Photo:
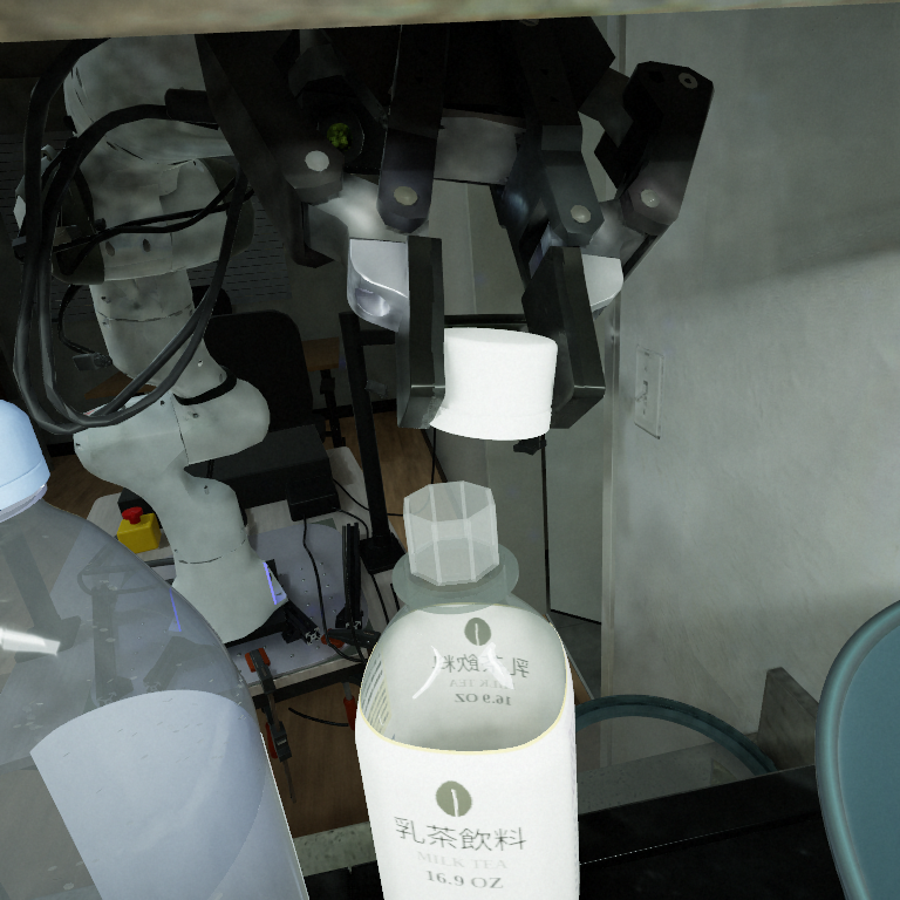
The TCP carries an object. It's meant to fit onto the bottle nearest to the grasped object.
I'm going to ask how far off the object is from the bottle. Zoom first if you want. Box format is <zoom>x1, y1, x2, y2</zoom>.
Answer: <zoom>340, 340, 620, 620</zoom>
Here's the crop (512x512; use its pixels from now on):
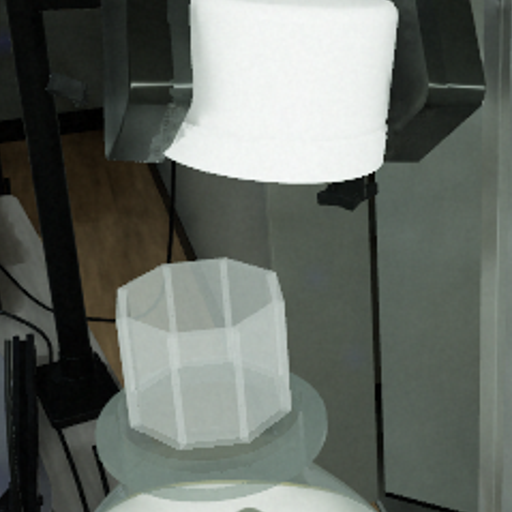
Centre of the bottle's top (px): (197, 294)
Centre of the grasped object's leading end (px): (267, 149)
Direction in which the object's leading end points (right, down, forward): [-0.07, 0.95, 0.31]
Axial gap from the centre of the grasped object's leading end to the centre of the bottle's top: 20 mm
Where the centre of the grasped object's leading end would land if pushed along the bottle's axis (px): (276, 289)
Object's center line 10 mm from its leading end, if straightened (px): (262, 73)
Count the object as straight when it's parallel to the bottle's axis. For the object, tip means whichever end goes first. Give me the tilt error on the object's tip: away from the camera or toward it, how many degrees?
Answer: Toward the camera, 4°
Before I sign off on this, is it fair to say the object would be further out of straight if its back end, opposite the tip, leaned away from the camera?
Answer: Yes
